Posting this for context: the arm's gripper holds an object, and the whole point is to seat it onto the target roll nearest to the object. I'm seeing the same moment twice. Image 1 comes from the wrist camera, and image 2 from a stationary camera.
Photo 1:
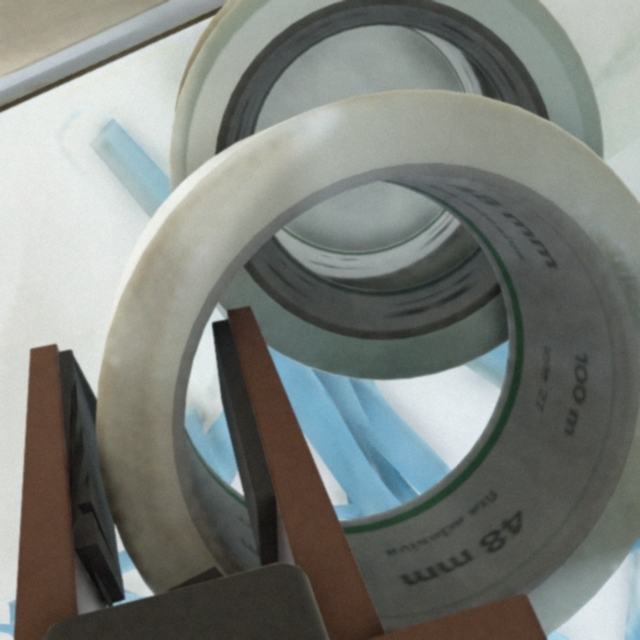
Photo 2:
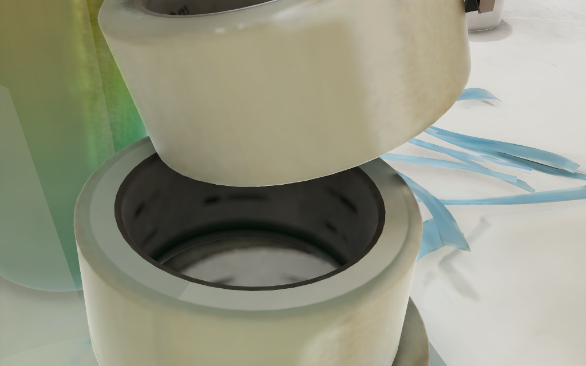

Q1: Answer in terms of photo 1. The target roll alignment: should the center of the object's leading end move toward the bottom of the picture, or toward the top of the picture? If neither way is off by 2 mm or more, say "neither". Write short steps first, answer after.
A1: Leading end at [349, 356], target roll at [381, 178]
Gap along the axis ≈ 20.2 mm
Pushed straight on, it lands at [351, 330]
Its miss has a component of 152.8 px toward the bottom of the picture
Scale that way ≈ 3.97 px/mm
Offset = 152.8 / 3.97 = 38.5 mm
=> Up
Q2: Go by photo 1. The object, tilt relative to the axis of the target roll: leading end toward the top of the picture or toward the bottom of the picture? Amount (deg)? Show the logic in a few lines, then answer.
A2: Leading end at [349, 356]
30 mm back along its center line: [392, 390]
If it were straight, that would be at [344, 406]
The difference has a component of 14.3 px toward the top of the picture
At about 4.88 px/mm, that's 14.3 / 4.88 = 2.9 mm
Its tail end leans asin(2.9 / 30) = 6° that way, so its leading end points toward the bottom of the picture
=> Down, 6°
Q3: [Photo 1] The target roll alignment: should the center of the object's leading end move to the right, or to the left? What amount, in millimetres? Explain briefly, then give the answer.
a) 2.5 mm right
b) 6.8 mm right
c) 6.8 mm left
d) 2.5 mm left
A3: Leading end at [349, 356], target roll at [381, 178]
Gap along the axis ≈ 20.2 mm
Pushed straight on, it lands at [351, 330]
Its miss has a component of 27.6 px to the left
Scale that way ≈ 4.04 px/mm
Offset = 27.6 / 4.04 = 6.8 mm
=> b
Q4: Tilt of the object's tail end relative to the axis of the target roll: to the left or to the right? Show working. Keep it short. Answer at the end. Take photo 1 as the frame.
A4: Leading end at [349, 356]
30 mm back along its center line: [392, 390]
If it were straight, that would be at [344, 406]
The difference has a component of 47.8 px to the right
At about 5.24 px/mm, that's 47.8 / 5.24 = 9.1 mm
Its tail end leans asin(9.1 / 30) = 18° that way, so its leading end points to the left
=> Right
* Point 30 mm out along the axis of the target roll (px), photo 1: [383, 191]
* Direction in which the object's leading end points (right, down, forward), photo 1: [-0.24, -0.17, 0.96]
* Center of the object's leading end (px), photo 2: [306, 90]
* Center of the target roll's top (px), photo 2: [252, 198]
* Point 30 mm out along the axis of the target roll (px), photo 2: [255, 111]
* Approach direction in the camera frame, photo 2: [-0.06, 0.83, 0.55]
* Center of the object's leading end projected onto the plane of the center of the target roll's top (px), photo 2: [302, 142]
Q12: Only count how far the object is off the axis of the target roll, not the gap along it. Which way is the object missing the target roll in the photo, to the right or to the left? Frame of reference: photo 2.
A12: It's missing it to the right.
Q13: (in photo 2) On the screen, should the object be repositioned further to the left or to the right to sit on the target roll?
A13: It should be repositioned further to the left.
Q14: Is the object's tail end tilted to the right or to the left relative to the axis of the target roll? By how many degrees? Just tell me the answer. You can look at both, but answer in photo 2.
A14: Left, 19°
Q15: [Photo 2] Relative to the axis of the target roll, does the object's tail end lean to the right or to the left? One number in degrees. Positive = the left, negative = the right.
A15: 19
